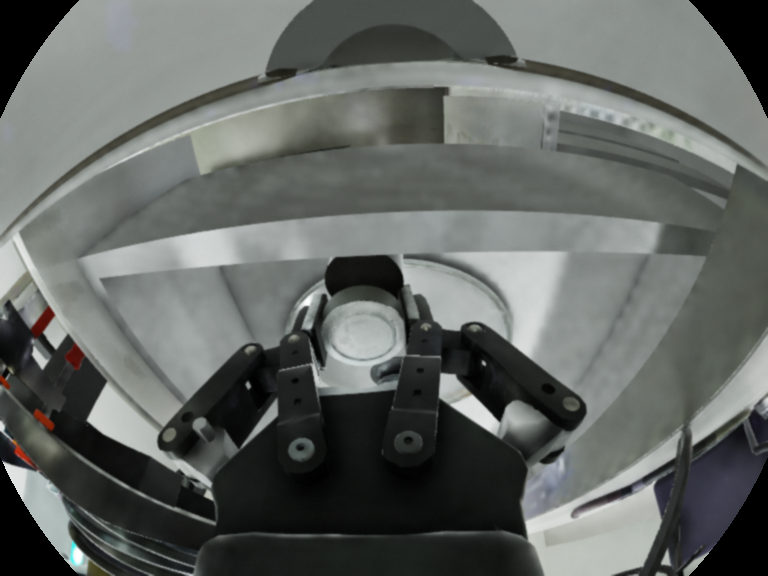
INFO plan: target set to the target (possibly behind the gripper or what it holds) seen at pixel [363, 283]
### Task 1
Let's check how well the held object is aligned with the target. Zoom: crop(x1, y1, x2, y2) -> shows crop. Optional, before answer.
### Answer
crop(270, 180, 460, 370)
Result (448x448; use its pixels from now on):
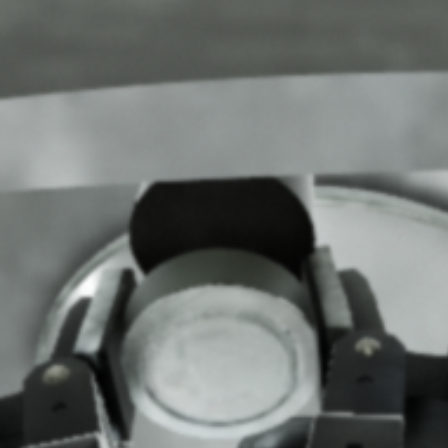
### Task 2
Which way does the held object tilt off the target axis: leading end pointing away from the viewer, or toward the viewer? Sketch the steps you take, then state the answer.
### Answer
Leading end at (219, 329)
10 mm back along its center line: (220, 361)
If it were straight, that would be at (215, 364)
The difference has a component of 3.4 px toward the viewer
At about 3.4 px/mm, that's 3.4 / 3.4 = 1.0 mm
Its back end leans asin(1.0 / 10) = 6° that way, so its leading end points away from the viewer
Answer: Away
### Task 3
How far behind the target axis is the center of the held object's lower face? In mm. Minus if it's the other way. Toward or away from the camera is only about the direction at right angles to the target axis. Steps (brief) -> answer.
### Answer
Leading end at (219, 329), target at (221, 243)
Gap along the axis ≈ 12.7 mm
Pushed straight on, it lands at (224, 290)
Its miss has a component of 45.8 px away from the viewer
Scale that way ≈ 3.55 px/mm
Offset = 45.8 / 3.55 = 12.9 mm
Answer: 12.9
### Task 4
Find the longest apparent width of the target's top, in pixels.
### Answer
188
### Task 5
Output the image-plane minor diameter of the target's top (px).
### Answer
151
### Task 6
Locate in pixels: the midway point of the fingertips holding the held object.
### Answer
(219, 288)
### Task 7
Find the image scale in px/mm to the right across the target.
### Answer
4.7
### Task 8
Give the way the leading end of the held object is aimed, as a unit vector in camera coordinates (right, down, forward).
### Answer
[-0.08, -0.54, 0.84]
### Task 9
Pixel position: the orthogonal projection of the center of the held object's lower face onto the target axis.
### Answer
(215, 282)
